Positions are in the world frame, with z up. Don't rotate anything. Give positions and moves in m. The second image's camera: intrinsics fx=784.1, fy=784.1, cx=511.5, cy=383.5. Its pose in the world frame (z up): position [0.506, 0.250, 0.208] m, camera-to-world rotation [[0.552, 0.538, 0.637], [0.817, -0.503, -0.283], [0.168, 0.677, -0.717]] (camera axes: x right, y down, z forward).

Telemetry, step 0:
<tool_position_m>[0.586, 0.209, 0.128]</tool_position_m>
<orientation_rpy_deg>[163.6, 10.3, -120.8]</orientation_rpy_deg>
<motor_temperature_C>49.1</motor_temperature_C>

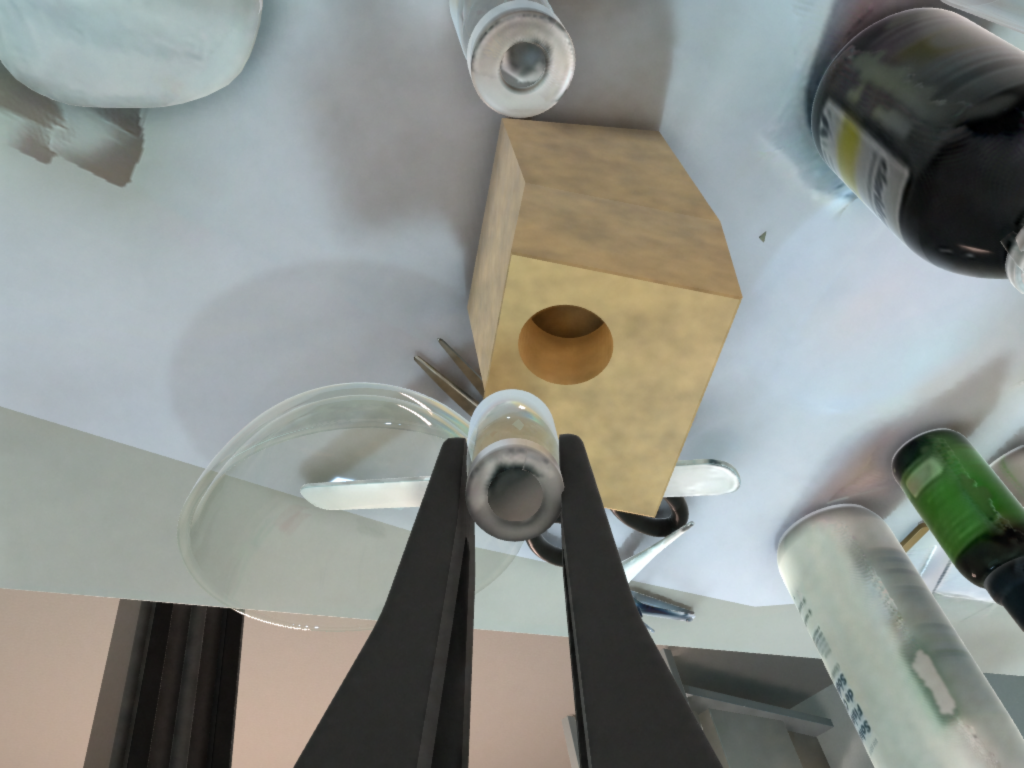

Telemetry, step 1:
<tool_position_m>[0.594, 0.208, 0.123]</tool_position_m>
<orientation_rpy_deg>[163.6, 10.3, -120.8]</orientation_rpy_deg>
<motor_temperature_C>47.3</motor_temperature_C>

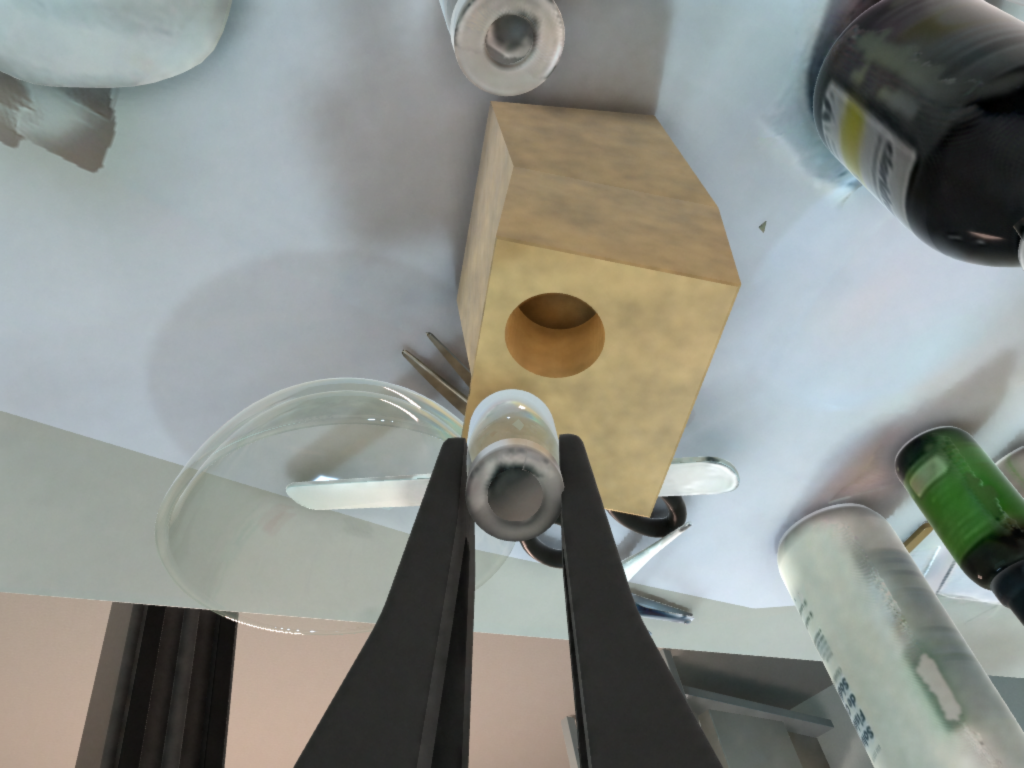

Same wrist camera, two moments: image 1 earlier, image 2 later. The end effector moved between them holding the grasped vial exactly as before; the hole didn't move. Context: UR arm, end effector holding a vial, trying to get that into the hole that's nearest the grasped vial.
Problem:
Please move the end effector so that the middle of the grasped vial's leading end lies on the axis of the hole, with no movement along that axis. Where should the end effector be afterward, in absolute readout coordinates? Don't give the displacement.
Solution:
[0.596, 0.214, 0.124]
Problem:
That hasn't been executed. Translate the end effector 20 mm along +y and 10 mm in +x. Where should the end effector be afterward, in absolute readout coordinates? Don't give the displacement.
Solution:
[0.604, 0.228, 0.123]
